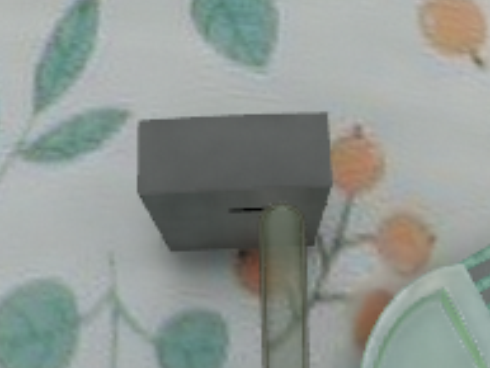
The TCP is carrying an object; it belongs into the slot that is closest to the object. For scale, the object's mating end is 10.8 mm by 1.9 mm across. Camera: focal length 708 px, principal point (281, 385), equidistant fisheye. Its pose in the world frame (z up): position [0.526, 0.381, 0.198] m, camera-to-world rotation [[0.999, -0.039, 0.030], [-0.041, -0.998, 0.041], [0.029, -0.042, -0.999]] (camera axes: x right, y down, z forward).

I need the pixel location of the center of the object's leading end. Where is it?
(281, 202)
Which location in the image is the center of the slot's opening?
(253, 209)
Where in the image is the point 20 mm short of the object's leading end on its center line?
(283, 289)
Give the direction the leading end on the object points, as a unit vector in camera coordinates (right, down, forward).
[-0.03, -1.00, 0.02]
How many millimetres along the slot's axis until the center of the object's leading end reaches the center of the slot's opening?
0.0 mm
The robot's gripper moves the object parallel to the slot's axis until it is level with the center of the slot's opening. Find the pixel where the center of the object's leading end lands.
(281, 202)
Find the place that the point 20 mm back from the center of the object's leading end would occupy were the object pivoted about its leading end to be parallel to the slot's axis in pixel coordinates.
(284, 289)
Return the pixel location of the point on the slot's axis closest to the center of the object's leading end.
(253, 209)
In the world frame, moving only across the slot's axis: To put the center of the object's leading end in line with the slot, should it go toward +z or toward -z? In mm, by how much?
4.8 mm -z
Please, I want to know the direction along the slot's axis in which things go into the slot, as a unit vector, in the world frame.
[0.00, 1.00, 0.00]
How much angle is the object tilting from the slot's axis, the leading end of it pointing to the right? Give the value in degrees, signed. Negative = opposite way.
0.7
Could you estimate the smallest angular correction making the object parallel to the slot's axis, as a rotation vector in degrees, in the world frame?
[-1, 0, 1]
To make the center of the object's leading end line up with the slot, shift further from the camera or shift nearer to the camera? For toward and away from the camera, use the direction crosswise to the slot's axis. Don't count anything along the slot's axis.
further
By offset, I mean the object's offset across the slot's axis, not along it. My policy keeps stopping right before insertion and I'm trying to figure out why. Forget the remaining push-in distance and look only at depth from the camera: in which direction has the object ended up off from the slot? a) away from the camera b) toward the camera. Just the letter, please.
b
